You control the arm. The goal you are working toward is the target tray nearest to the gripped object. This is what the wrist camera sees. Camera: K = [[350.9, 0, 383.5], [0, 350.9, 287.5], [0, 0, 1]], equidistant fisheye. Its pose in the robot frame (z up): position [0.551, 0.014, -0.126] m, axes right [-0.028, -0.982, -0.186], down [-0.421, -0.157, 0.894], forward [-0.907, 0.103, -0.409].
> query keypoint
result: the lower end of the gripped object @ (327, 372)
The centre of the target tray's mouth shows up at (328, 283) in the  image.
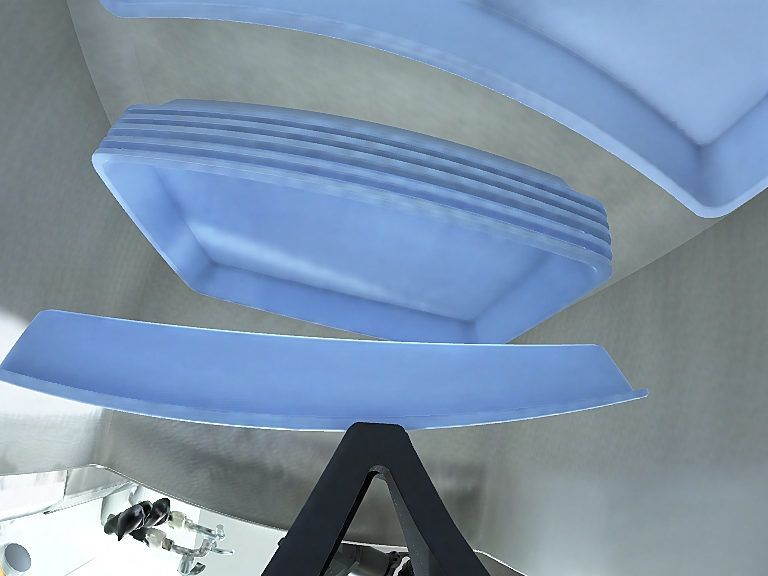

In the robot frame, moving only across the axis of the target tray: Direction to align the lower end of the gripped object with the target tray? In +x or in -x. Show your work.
Move right ≈ -12.8 mm, along [-0.25, -0.97, 0.00]
Move away from the camera ≈ 15.3 mm, along [-0.97, 0.25, 0.00]
x: -12.8 × -0.25 + 15.3 × -0.97 = -11.6 mm
So: -x

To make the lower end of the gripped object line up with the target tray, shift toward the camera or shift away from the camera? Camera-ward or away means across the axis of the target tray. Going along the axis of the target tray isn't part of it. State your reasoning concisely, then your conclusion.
Leading end at (327, 372), target tray at (328, 283)
Gap along the axis ≈ 59.1 mm
Pushed straight in, it lands at (350, 280)
Its miss has a component of 9.5 px toward the camera
Scale that way ≈ 0.62 px/mm
Offset = 9.5 / 0.62 = 15.3 mm
So: Away

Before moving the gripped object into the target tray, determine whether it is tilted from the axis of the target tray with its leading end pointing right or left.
Left

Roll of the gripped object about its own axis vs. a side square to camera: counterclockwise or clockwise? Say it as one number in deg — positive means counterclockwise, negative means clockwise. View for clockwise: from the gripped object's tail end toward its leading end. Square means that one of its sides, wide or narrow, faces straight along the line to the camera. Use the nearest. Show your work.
Across its leading end, its midline runs from (115, 352) to (516, 372)
Square to the camera, that would run from (127, 357) to (528, 368)
So it's rolled about 7° clockwise
So: -7

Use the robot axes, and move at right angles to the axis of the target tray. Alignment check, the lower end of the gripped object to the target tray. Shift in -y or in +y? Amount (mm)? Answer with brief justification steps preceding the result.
Move right ≈ -12.8 mm, along [-0.25, -0.97, 0.00]
Move away from the camera ≈ 15.3 mm, along [-0.97, 0.25, 0.00]
y: -12.8 × -0.97 + 15.3 × 0.25 = 16.2 mm
So: +y, 16.2 mm

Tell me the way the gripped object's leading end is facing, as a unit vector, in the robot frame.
[0.05, 0.21, -0.98]

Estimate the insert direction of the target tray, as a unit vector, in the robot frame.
[0.00, 0.00, -1.00]

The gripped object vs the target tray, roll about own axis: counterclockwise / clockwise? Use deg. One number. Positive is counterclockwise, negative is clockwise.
-9

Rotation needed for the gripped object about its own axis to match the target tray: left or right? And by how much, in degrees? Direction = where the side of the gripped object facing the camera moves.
Left, 9°

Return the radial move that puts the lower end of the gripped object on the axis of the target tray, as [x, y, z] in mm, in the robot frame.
[-11.6, 16.2, 0.0]
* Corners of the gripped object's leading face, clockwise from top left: (33, 304), (608, 342), (460, 387), (159, 373)
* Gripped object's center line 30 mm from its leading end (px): (327, 425)
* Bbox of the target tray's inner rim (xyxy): [93, 159, 608, 356]
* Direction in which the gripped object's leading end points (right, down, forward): [-0.02, -0.93, 0.38]
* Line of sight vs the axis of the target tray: 67°
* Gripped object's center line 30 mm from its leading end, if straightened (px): (316, 424)
